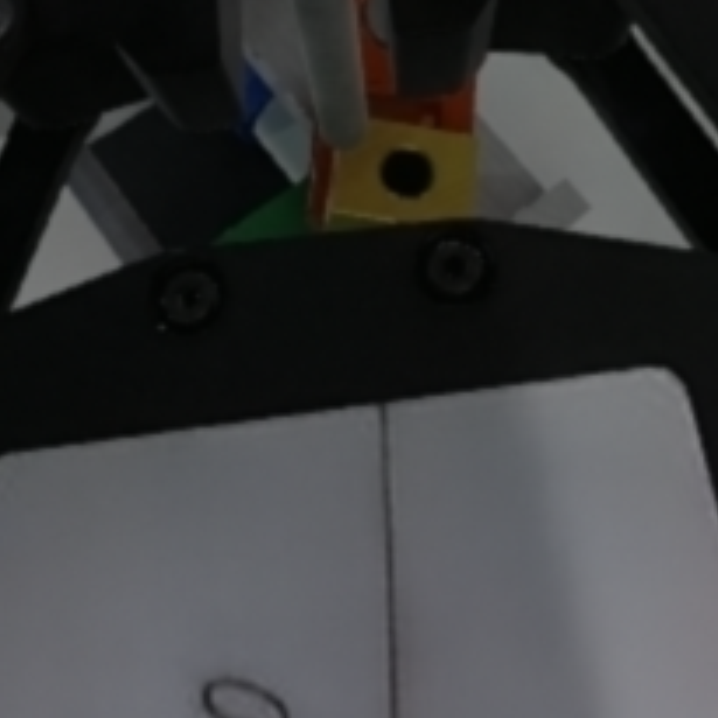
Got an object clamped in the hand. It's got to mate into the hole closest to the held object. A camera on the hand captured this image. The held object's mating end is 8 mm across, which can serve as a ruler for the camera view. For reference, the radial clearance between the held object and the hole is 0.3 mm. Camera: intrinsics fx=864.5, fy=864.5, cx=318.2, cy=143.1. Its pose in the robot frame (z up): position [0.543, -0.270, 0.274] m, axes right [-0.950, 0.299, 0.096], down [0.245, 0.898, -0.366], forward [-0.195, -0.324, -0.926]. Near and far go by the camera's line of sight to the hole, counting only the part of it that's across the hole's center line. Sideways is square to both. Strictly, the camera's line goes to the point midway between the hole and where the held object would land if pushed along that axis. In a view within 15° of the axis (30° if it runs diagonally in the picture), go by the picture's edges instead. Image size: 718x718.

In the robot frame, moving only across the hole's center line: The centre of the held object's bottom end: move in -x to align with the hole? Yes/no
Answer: Yes
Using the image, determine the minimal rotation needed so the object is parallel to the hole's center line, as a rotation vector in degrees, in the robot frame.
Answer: [-8, -10, 0]
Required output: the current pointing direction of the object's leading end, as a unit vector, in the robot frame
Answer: [-0.17, 0.13, -0.98]
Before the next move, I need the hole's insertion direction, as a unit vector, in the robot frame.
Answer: [0.00, 0.00, -1.00]
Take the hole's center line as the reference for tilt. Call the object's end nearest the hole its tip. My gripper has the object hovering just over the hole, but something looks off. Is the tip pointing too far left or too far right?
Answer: Too far right.
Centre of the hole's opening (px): (407, 173)
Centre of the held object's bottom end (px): (346, 138)
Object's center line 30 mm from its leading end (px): (330, 43)
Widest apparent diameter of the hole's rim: 52 px
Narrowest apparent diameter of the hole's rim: 47 px
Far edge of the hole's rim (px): (416, 151)
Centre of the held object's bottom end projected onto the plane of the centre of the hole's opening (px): (343, 146)
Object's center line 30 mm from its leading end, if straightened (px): (373, 57)
